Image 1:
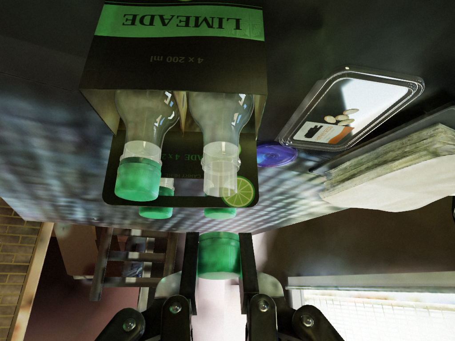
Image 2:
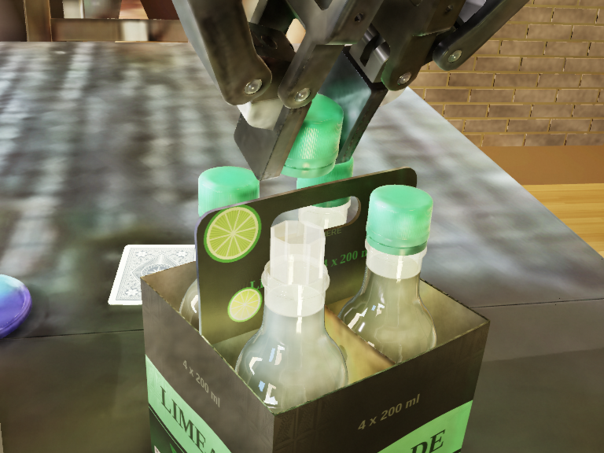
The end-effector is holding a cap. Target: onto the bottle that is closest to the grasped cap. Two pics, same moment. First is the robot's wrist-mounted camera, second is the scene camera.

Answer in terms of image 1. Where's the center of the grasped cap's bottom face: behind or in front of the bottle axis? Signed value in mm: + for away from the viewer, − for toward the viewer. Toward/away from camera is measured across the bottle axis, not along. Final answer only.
2.0
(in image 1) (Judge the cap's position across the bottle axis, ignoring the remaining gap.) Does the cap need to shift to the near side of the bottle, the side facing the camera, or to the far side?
near
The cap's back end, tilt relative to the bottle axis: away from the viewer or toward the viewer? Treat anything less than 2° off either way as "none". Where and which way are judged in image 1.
Toward
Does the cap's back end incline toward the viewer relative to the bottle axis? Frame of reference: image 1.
Yes
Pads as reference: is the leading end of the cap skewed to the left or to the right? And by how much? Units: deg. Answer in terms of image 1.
0°
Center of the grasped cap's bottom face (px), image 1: (219, 238)
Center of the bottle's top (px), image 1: (220, 192)
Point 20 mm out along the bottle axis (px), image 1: (220, 224)
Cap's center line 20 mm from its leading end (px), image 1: (219, 274)
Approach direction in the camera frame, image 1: [0.00, -0.92, 0.39]
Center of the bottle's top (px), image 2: (297, 232)
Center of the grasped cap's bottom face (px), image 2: (298, 159)
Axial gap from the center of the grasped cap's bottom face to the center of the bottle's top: 27.9 mm
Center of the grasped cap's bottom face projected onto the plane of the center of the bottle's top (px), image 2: (295, 230)
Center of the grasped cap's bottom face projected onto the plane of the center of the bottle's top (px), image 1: (219, 193)
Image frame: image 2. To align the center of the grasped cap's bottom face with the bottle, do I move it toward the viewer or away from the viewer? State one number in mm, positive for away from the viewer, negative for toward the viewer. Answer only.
-2.0
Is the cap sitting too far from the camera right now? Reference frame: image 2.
Yes
